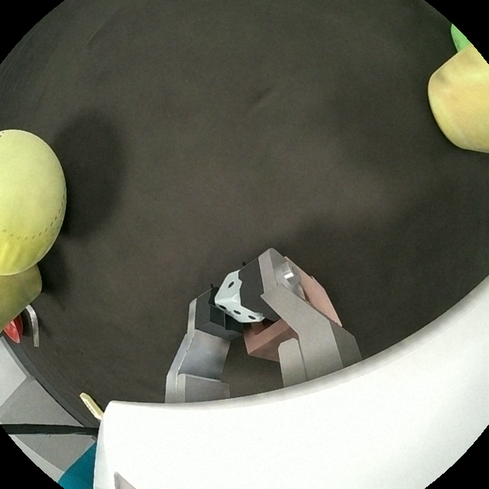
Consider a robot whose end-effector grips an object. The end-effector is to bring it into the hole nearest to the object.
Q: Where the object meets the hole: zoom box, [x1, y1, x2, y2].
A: [200, 260, 300, 360]
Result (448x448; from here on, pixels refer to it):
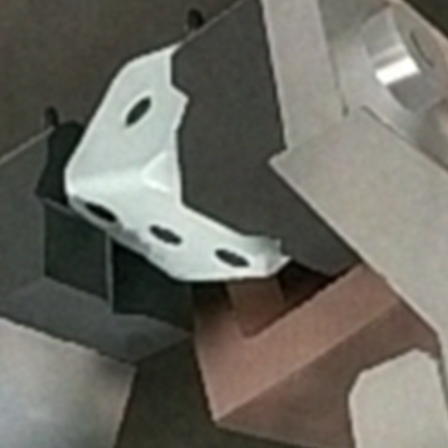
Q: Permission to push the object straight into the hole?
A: Not yet. Tilt the object's rear end 10° down in the image and 10° towards the camera, pivoting on its leading end. Roll it 33° counterclockwise, as seen from its rear end. Then push it straight in.
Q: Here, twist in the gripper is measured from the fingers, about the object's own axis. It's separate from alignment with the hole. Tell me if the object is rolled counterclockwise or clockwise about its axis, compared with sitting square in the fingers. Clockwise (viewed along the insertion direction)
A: Clockwise
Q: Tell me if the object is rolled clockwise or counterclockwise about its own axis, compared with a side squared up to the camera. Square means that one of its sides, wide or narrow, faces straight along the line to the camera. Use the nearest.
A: Counterclockwise
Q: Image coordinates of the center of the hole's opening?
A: x=286, y=228
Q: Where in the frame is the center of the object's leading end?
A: x=257, y=210
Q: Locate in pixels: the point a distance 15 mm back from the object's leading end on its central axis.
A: x=143, y=114
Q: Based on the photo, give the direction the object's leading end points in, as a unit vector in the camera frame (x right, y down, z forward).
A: [0.67, 0.66, 0.32]
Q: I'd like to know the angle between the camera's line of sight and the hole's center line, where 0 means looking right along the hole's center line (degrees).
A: 44°
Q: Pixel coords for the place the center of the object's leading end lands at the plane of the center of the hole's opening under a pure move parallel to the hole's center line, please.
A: x=291, y=226
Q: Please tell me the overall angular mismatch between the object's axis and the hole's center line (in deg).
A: 14°
